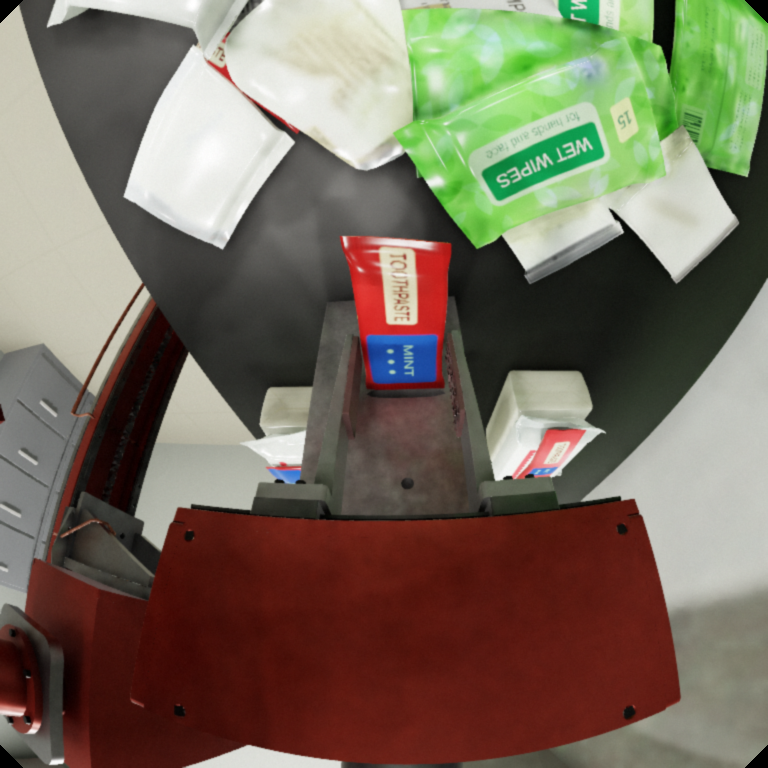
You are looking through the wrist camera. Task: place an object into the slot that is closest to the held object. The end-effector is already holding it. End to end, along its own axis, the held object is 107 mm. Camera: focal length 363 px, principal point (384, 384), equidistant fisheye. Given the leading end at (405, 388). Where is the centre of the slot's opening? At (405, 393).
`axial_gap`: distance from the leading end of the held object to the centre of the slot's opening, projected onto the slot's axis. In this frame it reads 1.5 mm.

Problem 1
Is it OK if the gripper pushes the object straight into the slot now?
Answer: No. Shift the object 2 mm toward the viewer. Then push it straight in.
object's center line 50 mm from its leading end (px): (401, 331)
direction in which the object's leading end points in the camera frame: [0.09, 0.59, 0.80]
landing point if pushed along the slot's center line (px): (405, 390)
